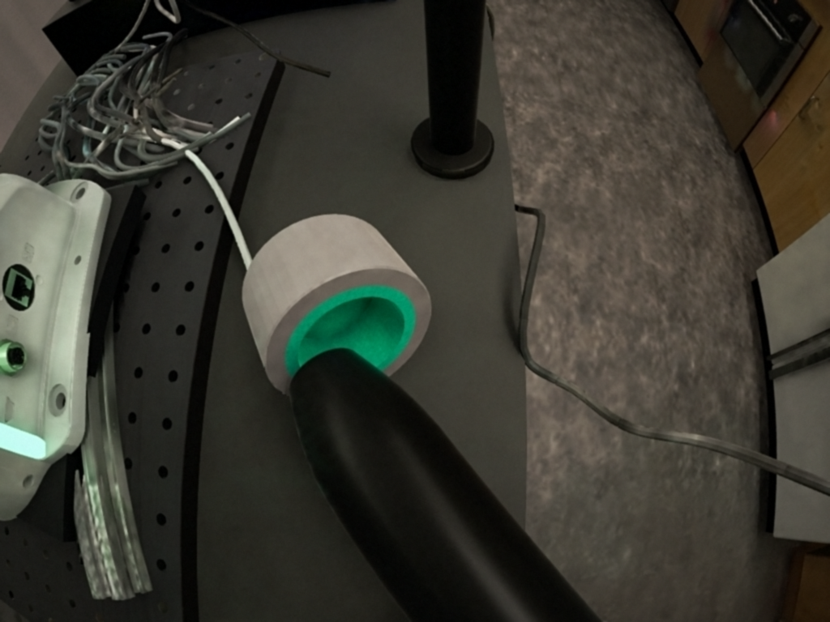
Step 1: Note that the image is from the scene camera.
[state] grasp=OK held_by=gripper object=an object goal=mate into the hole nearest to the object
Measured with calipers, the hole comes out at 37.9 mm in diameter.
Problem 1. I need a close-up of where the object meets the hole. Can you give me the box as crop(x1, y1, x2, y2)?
crop(130, 172, 580, 622)
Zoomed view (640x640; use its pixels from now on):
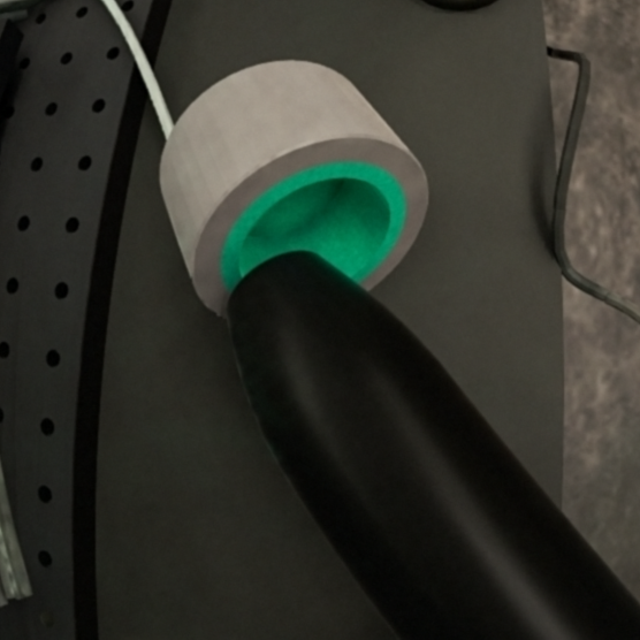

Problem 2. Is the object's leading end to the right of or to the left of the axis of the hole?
Left

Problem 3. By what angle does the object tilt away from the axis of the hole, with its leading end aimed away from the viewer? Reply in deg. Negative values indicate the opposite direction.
-9

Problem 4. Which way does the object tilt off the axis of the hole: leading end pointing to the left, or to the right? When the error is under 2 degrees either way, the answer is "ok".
Left

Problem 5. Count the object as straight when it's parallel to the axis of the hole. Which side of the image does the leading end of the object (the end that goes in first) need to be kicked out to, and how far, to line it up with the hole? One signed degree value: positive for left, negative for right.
-5°

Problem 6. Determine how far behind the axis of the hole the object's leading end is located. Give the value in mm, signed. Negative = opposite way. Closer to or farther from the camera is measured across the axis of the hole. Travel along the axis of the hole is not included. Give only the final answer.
0

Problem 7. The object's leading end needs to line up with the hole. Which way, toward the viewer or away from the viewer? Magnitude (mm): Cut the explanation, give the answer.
0 mm

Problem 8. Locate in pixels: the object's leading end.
[272, 284]

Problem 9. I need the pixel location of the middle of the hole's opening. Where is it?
[317, 243]

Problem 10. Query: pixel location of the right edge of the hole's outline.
[389, 205]

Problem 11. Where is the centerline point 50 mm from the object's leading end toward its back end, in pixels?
[401, 472]

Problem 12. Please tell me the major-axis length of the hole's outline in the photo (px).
164 px

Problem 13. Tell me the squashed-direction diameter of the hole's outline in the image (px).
104 px

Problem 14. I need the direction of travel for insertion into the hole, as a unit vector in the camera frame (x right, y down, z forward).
[-0.49, -0.63, 0.61]

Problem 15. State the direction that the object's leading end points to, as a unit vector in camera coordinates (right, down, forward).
[-0.58, -0.67, 0.47]

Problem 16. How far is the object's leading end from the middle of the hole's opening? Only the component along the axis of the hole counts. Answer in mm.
4 mm

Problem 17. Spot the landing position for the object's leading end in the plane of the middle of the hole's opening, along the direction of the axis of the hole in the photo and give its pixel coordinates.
[266, 272]

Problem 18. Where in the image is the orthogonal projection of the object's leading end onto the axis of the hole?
[324, 255]

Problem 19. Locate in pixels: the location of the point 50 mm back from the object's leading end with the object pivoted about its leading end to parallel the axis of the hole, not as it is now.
[376, 478]

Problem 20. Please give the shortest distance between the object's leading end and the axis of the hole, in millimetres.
13 mm
